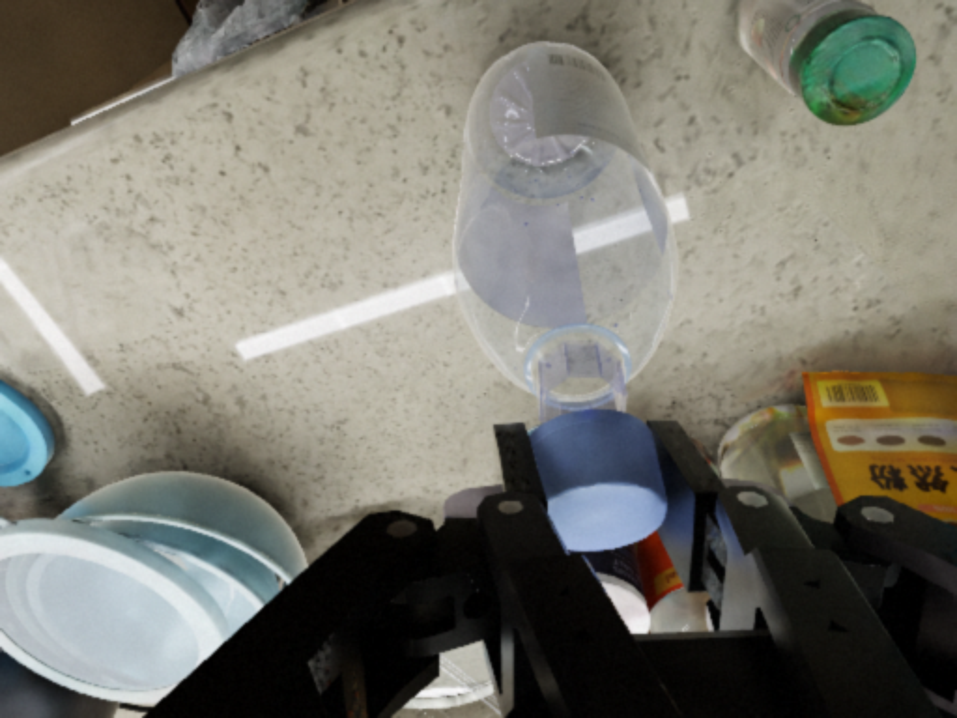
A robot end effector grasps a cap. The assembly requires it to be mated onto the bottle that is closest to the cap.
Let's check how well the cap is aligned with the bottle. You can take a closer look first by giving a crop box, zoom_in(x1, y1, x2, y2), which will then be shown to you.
zoom_in(430, 290, 790, 650)
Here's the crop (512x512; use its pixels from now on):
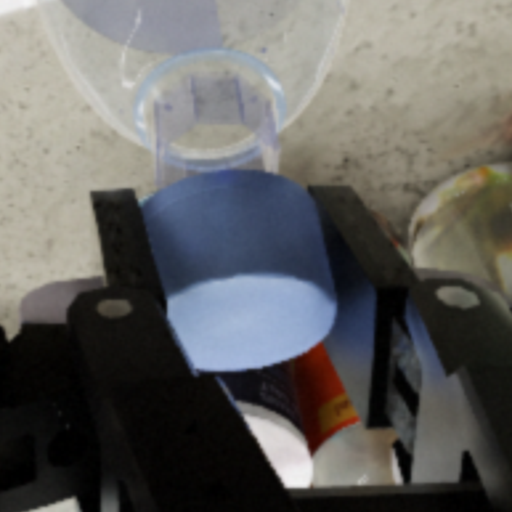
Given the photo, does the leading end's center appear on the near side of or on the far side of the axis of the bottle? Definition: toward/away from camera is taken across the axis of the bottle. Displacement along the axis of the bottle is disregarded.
Near side
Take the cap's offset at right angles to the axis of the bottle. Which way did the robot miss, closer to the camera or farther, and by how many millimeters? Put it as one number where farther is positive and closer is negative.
-10.1 mm
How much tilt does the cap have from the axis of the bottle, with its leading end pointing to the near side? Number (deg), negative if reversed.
13
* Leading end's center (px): (223, 225)
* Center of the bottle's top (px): (216, 167)
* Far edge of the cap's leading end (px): (229, 274)
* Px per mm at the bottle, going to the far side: 4.1
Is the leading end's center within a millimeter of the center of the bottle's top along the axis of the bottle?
No
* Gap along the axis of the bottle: 26.8 mm
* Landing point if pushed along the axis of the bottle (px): (210, 124)
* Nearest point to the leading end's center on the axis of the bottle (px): (230, 269)
